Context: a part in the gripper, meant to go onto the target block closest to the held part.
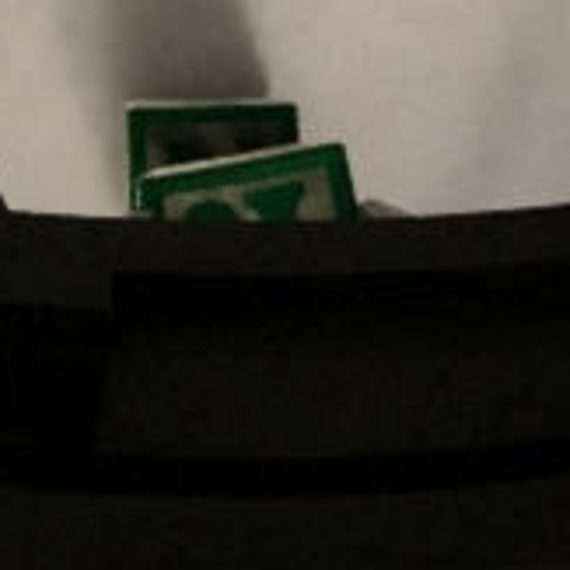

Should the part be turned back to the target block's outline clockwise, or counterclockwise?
clockwise

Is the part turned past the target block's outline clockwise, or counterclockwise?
counterclockwise

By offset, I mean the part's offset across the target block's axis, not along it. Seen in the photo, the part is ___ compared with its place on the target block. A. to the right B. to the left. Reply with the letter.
A

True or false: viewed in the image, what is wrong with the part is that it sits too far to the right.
True

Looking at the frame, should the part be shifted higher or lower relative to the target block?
Higher
